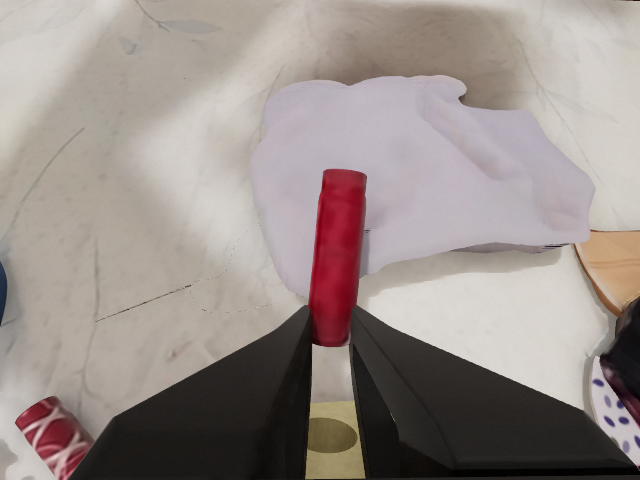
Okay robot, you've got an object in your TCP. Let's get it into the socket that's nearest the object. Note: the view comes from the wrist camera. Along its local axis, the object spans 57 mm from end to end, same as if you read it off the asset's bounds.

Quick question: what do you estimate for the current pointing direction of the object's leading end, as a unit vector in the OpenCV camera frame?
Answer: [-0.10, 1.00, 0.02]
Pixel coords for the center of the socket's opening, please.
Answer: x=324, y=433
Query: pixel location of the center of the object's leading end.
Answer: x=328, y=340
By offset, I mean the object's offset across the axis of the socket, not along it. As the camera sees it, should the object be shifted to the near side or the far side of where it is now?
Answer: the far side
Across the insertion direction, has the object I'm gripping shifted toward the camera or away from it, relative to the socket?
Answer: It has shifted toward the camera.
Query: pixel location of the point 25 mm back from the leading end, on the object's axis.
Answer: x=335, y=267
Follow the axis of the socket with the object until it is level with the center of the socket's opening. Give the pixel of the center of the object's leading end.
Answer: x=318, y=435
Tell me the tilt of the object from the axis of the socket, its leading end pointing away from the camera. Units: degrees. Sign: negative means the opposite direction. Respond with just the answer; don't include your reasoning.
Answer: 3
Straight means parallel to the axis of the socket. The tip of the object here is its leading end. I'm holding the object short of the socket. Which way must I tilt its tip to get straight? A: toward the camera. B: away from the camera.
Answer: A
